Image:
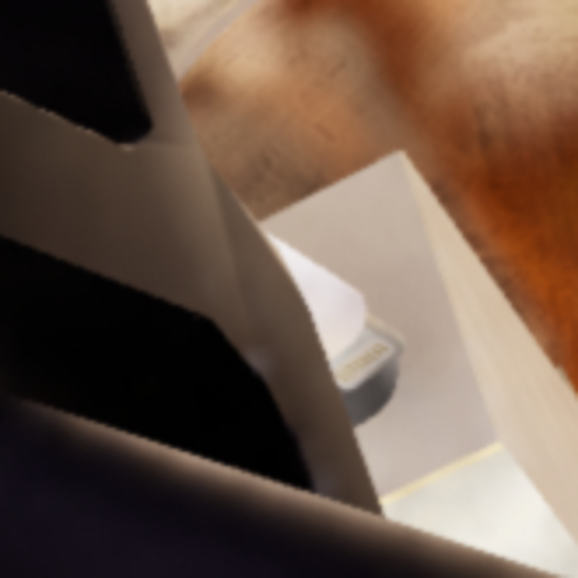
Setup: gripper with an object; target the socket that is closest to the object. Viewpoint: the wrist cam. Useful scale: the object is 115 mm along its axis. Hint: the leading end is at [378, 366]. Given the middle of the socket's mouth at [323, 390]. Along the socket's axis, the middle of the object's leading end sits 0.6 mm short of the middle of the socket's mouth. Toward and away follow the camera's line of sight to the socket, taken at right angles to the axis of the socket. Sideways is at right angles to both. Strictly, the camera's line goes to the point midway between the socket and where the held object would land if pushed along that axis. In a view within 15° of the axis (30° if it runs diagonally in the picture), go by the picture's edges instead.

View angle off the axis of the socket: 46.3 degrees
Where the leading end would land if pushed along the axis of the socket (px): [381, 371]

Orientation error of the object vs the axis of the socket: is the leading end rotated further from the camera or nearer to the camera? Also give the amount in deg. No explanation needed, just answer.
3.1 degrees further

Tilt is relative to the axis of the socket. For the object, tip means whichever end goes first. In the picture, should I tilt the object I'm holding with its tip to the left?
Yes

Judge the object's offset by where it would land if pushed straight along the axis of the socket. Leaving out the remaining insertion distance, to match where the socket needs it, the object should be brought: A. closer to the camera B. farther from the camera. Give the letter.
B

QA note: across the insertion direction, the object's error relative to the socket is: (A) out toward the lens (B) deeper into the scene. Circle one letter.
A
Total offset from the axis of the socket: 5.1 mm
